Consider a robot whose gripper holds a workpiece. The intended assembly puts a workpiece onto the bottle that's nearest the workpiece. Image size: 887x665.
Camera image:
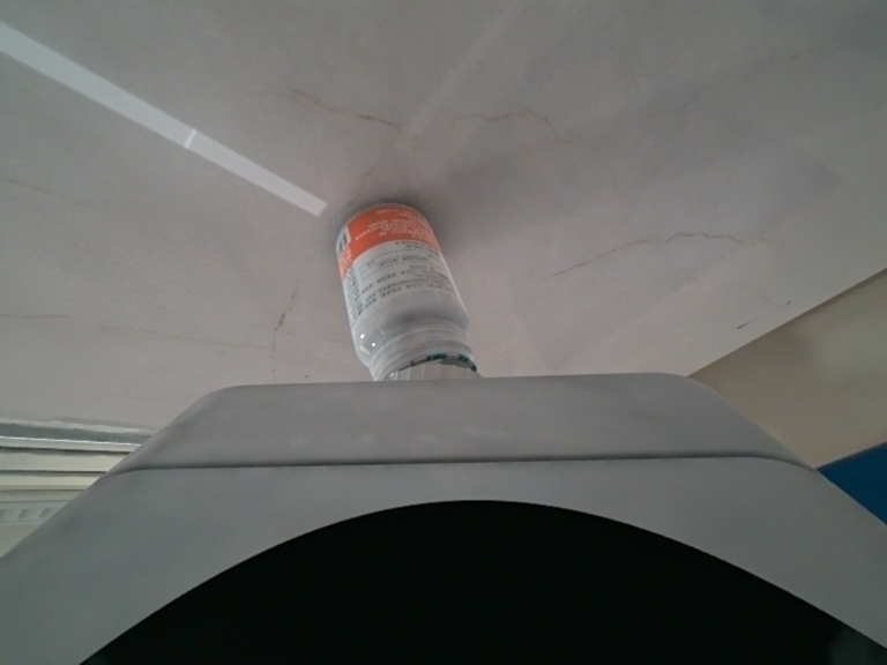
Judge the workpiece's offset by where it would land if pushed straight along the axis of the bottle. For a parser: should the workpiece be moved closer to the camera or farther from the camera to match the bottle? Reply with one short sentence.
It should be moved farther from the camera.
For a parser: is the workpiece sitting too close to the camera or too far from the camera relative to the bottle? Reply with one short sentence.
It is too close to the camera.
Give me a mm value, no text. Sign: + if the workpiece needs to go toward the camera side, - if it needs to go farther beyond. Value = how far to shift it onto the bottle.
-1.4
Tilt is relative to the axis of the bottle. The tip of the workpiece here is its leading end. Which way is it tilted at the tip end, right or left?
right
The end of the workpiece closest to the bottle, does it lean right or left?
It leans right.
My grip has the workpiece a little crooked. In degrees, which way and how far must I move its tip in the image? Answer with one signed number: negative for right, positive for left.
15°
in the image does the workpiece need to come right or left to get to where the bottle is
left
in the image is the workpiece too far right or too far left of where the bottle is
too far right
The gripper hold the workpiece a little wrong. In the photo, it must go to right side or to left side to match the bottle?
Left side
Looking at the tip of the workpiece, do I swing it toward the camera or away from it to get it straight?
Toward
